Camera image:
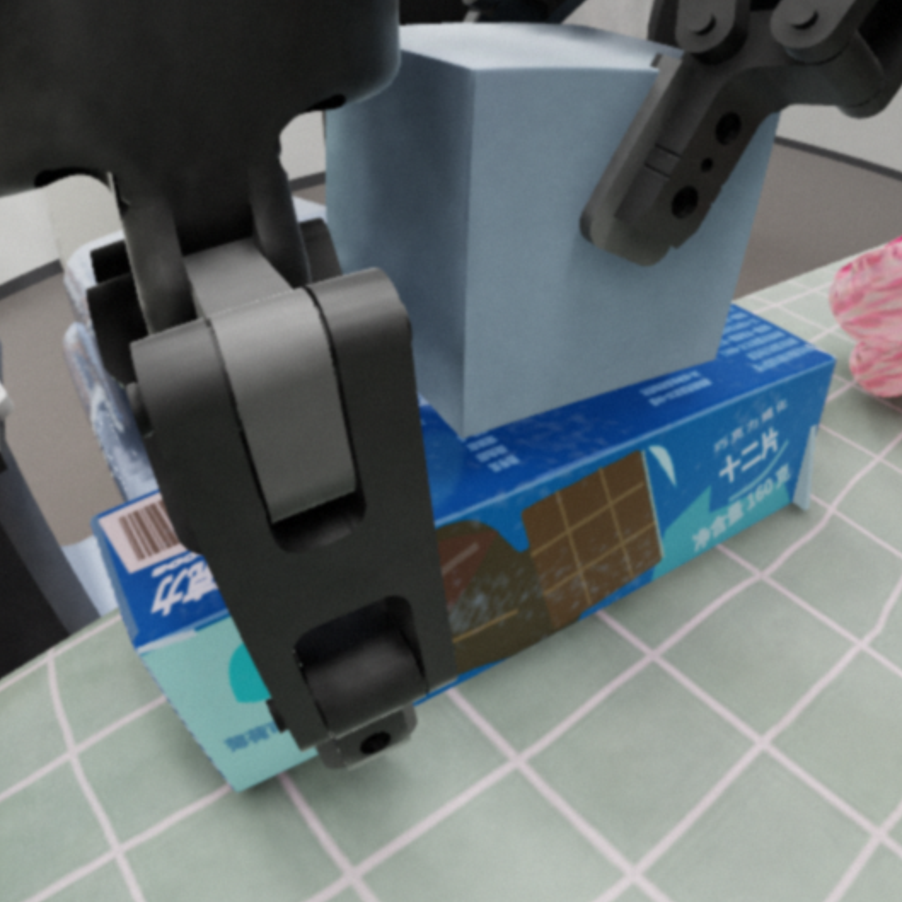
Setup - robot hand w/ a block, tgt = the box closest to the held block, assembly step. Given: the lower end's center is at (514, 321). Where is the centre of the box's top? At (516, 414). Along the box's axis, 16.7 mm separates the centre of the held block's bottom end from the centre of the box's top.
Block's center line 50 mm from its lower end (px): (530, 133)
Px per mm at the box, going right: 4.1
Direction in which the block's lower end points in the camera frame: [-0.09, 0.67, 0.74]
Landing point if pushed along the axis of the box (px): (515, 377)
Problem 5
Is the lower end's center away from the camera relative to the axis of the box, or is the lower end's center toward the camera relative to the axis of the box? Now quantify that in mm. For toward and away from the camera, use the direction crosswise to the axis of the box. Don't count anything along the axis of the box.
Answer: Away, 19 mm
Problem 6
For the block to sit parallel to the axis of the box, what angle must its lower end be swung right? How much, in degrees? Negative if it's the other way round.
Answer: 4
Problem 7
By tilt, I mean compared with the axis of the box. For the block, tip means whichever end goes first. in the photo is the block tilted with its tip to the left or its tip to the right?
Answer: left
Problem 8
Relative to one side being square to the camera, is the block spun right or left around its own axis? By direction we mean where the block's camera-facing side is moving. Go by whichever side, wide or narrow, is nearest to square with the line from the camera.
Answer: Right
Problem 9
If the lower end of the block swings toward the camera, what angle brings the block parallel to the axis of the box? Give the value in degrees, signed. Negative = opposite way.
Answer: 6
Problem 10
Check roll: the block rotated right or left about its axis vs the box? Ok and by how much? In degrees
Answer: Left, 1°
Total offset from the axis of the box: 19 mm
